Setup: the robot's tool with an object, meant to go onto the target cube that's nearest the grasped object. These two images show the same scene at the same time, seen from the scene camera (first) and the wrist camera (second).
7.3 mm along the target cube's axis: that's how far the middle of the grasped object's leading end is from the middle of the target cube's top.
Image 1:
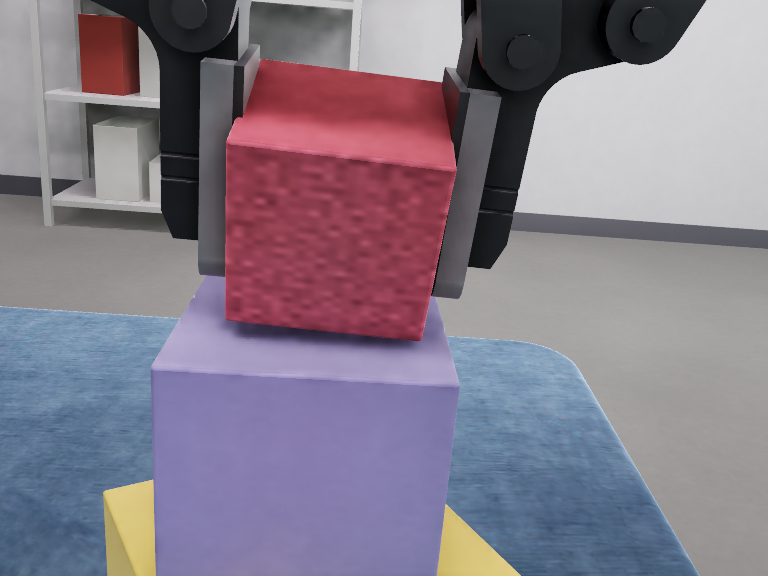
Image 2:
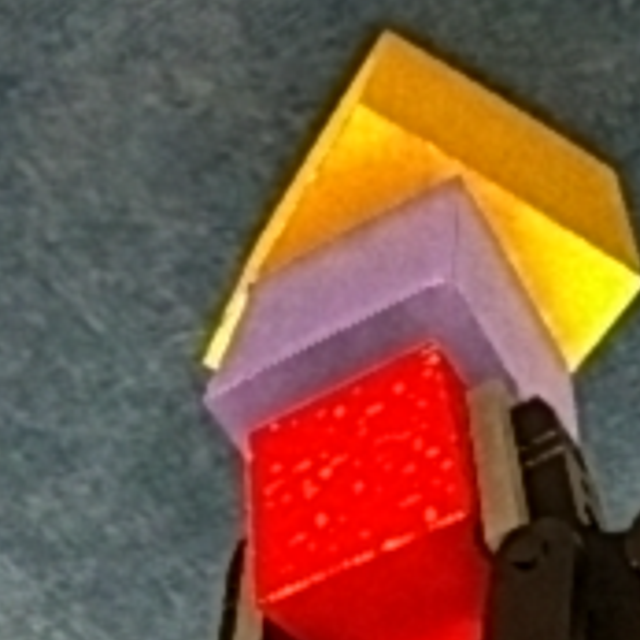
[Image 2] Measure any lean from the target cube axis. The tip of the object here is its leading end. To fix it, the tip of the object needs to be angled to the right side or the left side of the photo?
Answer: It needs to be angled to the right side.
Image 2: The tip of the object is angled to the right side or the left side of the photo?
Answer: It is angled to the left side.
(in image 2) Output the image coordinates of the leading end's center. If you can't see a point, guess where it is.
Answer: [390, 448]
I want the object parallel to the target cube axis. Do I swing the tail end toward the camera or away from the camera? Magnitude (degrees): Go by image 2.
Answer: Toward, 12 degrees
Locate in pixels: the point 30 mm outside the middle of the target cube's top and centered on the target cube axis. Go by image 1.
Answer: [323, 161]
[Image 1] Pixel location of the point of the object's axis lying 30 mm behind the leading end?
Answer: [346, 133]
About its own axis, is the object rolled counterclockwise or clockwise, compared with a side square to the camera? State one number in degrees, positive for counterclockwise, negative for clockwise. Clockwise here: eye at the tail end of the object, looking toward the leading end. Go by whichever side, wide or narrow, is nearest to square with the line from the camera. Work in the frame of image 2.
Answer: +23
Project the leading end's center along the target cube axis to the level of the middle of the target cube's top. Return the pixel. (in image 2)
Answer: [394, 425]
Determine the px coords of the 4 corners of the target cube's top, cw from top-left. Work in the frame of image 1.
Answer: [207, 269], [434, 283], [462, 385], [147, 367]
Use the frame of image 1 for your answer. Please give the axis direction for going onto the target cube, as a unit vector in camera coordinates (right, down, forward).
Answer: [-0.08, 0.94, 0.33]
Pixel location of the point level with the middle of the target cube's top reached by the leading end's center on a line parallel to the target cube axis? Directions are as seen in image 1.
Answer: [329, 310]
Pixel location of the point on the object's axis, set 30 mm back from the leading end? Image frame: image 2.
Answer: [412, 594]
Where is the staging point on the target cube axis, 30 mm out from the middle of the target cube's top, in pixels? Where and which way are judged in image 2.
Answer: [380, 558]
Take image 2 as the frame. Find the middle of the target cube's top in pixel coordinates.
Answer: [395, 451]
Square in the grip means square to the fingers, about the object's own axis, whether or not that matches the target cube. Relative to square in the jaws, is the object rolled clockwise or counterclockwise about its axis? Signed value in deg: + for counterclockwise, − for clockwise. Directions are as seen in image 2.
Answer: -2
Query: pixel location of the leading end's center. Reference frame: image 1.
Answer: [331, 275]
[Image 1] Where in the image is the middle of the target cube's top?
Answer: [315, 318]
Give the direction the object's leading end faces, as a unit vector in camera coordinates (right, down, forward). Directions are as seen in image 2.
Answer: [-0.09, -0.78, 0.62]
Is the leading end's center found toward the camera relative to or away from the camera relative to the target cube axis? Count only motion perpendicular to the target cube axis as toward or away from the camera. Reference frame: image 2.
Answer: Toward
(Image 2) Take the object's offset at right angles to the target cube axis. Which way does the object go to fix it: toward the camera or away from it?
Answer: Away from the camera, 5 mm.
